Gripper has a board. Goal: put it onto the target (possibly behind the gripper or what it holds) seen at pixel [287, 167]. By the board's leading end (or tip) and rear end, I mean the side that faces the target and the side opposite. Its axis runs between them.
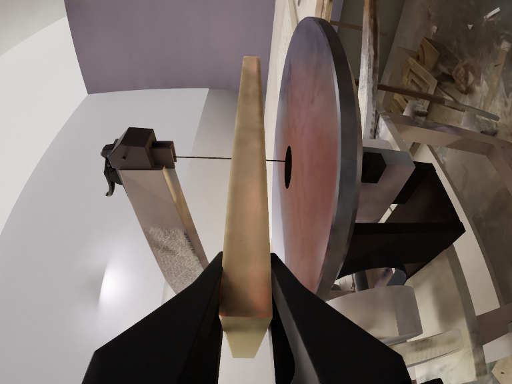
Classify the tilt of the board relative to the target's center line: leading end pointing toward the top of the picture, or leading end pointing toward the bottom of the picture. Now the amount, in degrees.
1 degree up
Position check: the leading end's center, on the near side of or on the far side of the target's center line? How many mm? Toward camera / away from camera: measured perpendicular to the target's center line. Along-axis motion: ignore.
Can't tell exactly from this view: probably between 14.0 mm to the near side and 7.0 mm to the far side. A closer look or another angle would help.
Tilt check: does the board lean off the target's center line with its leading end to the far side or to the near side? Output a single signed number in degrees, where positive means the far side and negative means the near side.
0
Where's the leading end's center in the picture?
[257, 187]
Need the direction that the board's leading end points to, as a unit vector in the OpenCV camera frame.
[1.00, 0.03, 0.04]
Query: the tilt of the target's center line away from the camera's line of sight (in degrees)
81
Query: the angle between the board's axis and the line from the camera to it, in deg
87
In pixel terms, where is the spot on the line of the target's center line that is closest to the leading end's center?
[258, 165]
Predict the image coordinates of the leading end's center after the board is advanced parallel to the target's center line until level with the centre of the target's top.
[287, 188]
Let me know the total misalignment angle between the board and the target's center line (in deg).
1
